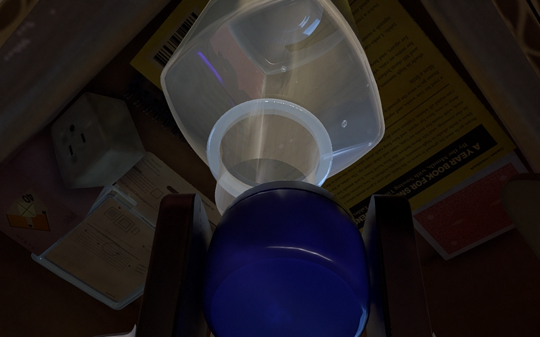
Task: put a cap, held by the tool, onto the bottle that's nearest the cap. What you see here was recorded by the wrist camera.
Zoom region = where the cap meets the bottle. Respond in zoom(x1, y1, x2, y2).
zoom(150, 37, 450, 337)
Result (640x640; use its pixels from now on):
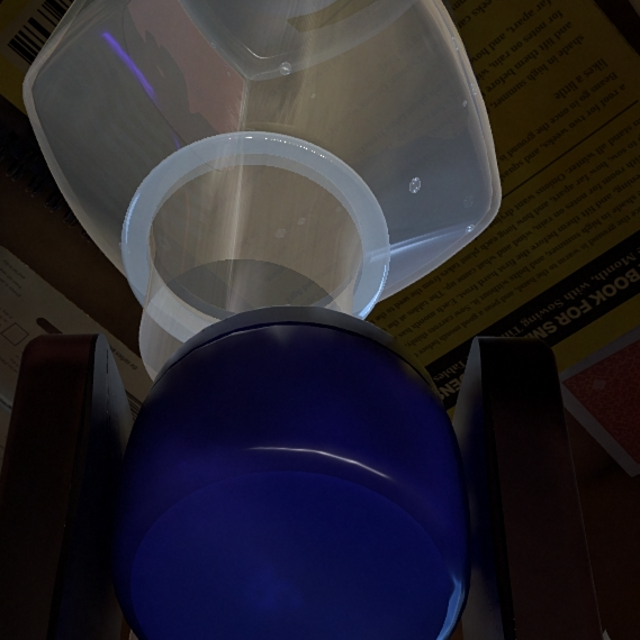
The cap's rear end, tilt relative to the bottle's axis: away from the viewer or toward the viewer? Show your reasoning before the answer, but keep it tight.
If it were straight, the cap would be seen about 43° from end-on
It's seen about 36° from end-on
Its rear end leans 43 - 36 = 7° toward the viewer, so its leading end points away from the viewer
Answer: toward
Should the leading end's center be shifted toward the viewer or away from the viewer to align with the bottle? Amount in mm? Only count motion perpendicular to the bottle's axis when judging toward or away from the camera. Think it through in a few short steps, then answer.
Leading end at (293, 432), bottle at (244, 349)
Gap along the axis ≈ 10.1 mm
Pushed straight on, it lands at (296, 368)
Its miss has a component of 15.9 px away from the viewer
Scale that way ≈ 7.21 px/mm
Offset = 15.9 / 7.21 = 2.2 mm
Answer: 2.2 mm toward
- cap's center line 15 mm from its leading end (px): (290, 536)
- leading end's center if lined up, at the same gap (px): (238, 411)
